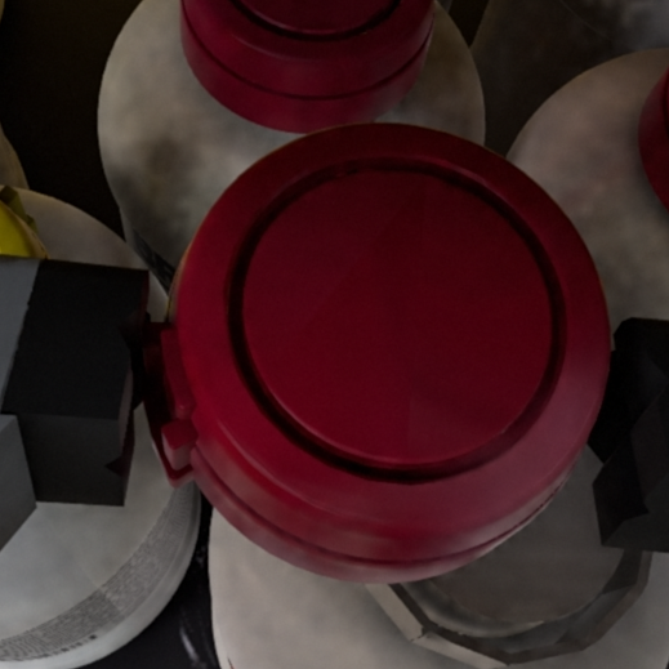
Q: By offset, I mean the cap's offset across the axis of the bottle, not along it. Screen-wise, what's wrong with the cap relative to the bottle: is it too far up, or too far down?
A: It's too far up on the screen.
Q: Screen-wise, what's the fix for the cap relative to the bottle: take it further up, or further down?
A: Take it further down on the screen.
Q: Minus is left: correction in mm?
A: 23 mm
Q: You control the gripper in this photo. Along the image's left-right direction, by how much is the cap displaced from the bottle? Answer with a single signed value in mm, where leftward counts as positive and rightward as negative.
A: +23 mm
